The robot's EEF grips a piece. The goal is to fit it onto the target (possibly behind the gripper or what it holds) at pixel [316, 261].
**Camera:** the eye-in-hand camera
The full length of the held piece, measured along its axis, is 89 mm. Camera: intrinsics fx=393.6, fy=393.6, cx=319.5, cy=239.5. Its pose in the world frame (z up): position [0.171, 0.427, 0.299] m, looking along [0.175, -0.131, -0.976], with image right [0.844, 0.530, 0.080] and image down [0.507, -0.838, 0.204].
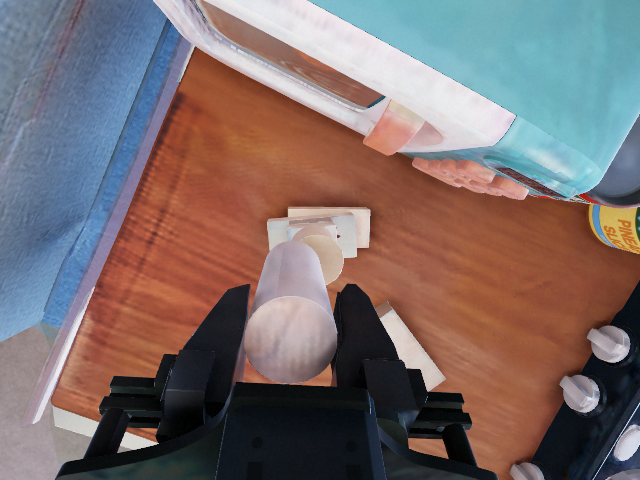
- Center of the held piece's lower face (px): [292, 267]
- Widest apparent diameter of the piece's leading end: 56 px
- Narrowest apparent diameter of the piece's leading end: 54 px
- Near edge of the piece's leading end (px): [287, 240]
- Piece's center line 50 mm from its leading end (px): [291, 299]
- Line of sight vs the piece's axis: 15°
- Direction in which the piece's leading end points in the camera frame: [-0.06, -0.19, 0.98]
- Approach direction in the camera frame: [-0.08, -0.20, 0.98]
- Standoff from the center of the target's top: 3.5 mm
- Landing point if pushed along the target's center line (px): [292, 266]
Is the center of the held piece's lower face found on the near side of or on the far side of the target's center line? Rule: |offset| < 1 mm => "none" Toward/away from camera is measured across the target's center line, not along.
none
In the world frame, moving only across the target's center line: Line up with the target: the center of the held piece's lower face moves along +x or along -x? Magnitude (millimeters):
+x, 10.1 mm
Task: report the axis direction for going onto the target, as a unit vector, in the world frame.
[0.00, 0.00, -1.00]
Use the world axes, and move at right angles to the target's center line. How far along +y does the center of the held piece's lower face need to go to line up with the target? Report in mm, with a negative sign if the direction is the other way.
9.1
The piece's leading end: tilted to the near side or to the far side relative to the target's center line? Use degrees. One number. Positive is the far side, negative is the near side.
1
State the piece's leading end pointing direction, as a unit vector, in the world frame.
[0.02, 0.00, -1.00]
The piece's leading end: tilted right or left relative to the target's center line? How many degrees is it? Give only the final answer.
Right, 1°
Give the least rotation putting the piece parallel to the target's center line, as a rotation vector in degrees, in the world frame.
[0, 1, 0]
